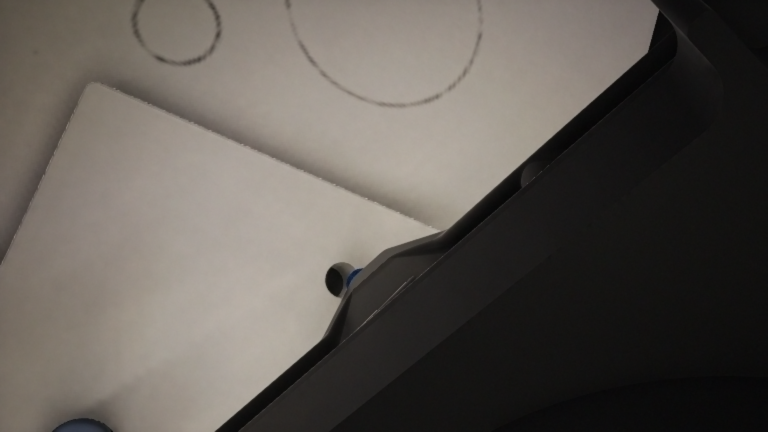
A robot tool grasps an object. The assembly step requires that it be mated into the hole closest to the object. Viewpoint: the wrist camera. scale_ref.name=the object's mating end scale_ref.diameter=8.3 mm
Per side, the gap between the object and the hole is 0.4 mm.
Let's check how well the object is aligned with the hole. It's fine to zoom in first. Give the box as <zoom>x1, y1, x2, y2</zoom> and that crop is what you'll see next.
<zoom>300, 240, 400, 340</zoom>
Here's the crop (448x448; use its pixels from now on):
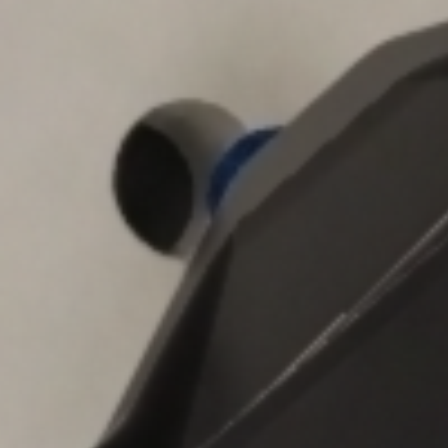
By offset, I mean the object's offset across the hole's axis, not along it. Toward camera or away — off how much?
3.0 mm away from the camera.
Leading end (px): x=274, y=198
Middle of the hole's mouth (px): x=191, y=179
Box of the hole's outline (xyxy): [115, 101, 265, 257]
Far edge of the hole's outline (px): x=264, y=164
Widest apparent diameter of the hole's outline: 157 px
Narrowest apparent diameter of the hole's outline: 148 px
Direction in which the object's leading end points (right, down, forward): [-0.31, -0.01, 0.95]
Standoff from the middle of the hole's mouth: 0.0051 m
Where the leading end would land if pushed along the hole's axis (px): x=246, y=203
